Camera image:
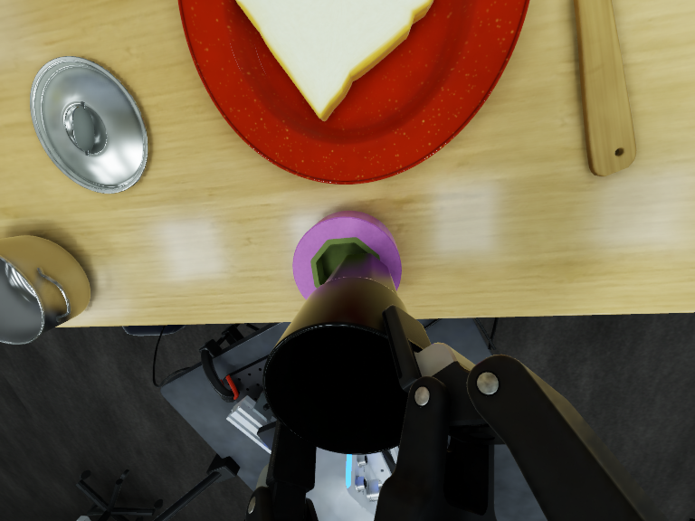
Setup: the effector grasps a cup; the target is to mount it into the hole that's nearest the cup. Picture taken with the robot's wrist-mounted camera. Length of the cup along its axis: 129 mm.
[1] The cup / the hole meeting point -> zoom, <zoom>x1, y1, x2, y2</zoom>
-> <zoom>260, 210, 500, 450</zoom>
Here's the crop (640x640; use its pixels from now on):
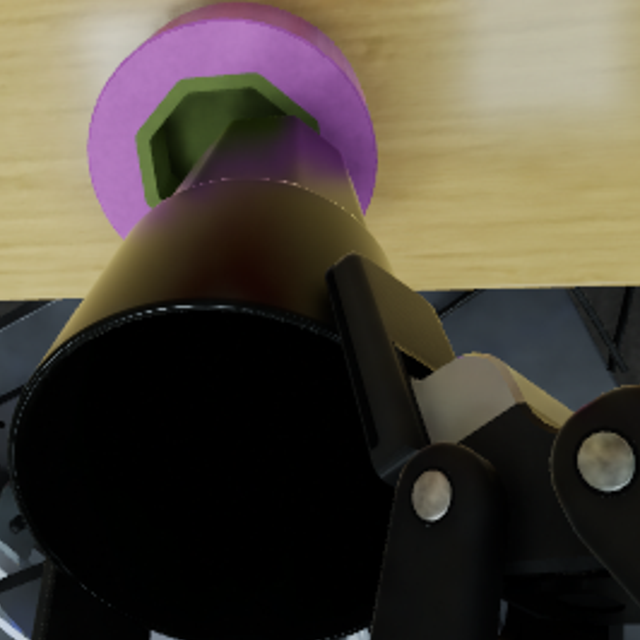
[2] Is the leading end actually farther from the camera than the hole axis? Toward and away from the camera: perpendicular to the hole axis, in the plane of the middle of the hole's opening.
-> yes
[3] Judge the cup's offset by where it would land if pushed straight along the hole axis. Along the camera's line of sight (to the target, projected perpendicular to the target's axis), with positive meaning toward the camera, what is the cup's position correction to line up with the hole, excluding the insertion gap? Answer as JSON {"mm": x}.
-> {"mm": 2.4}
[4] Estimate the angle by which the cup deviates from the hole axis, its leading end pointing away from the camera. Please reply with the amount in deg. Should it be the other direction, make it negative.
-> 0
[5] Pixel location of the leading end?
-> (271, 184)
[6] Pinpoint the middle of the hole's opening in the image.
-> (229, 164)
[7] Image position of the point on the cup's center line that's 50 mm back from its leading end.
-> (260, 257)
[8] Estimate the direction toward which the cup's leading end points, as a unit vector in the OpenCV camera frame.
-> [0.11, -0.33, 0.94]
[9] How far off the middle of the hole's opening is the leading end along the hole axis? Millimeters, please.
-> 4.6 mm
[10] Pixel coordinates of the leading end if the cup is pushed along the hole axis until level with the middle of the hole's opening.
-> (271, 179)
